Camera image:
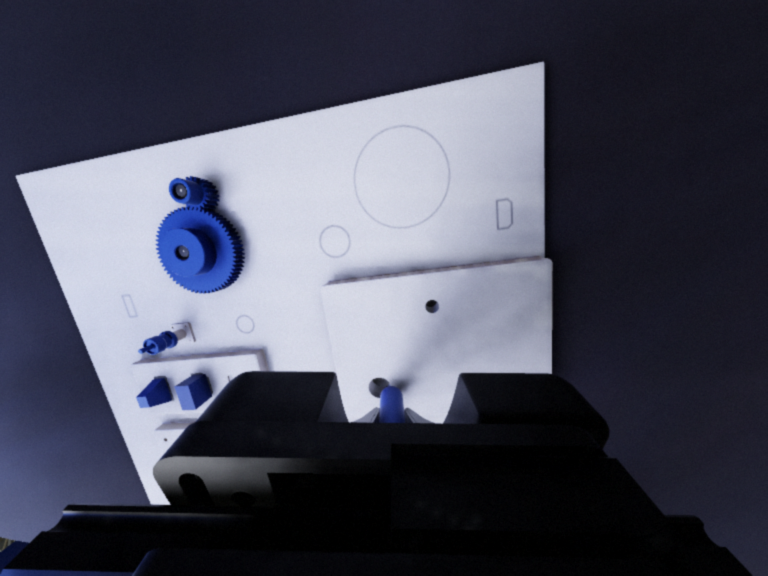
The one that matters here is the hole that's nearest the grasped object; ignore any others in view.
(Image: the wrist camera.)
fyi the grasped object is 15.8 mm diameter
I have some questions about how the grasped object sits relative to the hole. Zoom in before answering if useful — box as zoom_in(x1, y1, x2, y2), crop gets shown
zoom_in(350, 370, 450, 470)
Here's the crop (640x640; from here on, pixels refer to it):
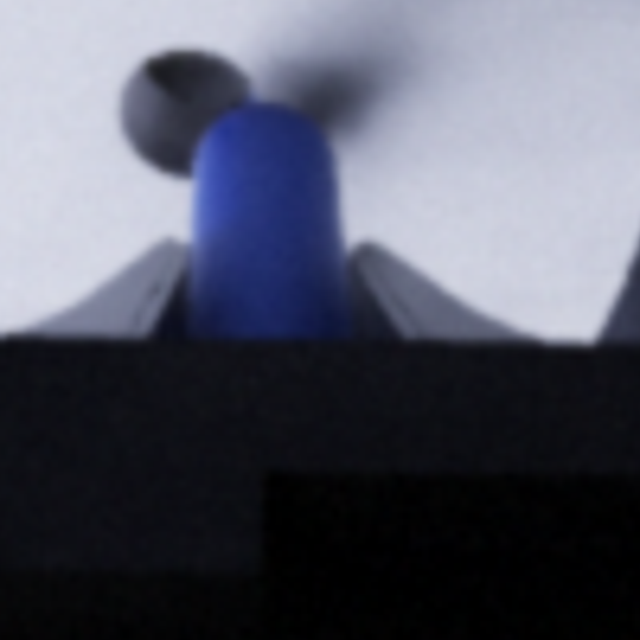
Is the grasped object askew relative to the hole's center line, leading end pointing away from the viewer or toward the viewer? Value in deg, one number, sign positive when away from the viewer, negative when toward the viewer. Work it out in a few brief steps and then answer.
If it were straight, the grasped object would be seen about 37° from end-on
It's seen about 27° from end-on
Its tail end leans 37 - 27 = 10° toward the viewer, so its leading end points away from the viewer
So: 10
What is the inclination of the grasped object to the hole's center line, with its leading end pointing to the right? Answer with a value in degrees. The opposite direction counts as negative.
-3
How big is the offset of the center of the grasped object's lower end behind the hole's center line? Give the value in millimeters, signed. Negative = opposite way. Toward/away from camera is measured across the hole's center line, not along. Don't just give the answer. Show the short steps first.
Leading end at (265, 169), hole at (191, 115)
Gap along the axis ≈ 6.4 mm
Pushed straight in, it lands at (269, 133)
Its miss has a component of 3.4 px away from the viewer
Scale that way ≈ 7.63 px/mm
Offset = 3.4 / 7.63 = 0.4 mm
So: 0.4
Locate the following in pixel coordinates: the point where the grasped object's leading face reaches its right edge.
(335, 180)
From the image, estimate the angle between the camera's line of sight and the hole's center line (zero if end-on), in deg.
36°
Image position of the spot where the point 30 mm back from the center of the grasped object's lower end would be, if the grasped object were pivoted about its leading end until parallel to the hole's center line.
(242, 382)
